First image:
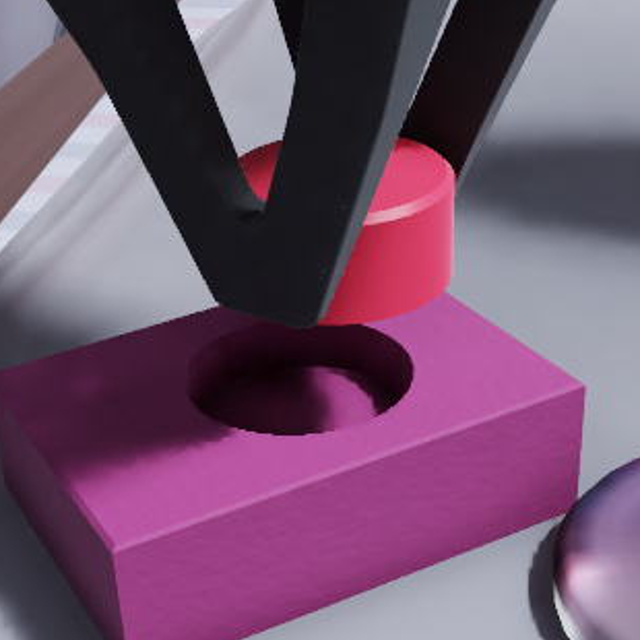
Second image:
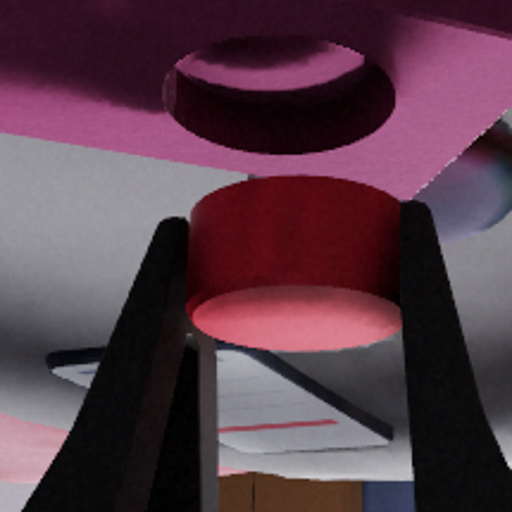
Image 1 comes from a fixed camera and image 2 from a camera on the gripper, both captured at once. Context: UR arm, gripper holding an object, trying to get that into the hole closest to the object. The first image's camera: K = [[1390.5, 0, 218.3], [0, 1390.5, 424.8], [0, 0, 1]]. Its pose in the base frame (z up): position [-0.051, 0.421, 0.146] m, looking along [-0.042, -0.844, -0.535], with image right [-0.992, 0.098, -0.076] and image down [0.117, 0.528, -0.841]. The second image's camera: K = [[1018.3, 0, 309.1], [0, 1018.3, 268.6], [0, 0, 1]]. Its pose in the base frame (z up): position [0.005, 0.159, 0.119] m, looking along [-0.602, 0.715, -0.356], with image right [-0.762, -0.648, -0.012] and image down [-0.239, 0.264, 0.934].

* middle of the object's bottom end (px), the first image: (337, 271)
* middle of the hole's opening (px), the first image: (298, 372)
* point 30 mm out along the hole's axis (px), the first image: (287, 169)
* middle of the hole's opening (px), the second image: (279, 101)
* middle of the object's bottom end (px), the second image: (299, 223)
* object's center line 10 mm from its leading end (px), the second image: (299, 292)
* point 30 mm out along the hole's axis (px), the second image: (273, 308)
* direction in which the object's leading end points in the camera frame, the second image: [0.00, -0.93, 0.36]
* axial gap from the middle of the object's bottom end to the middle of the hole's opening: 16 mm
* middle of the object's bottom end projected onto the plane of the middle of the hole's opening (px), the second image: (301, 120)
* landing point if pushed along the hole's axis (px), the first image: (341, 374)

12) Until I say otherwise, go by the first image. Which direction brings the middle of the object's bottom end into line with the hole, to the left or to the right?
left
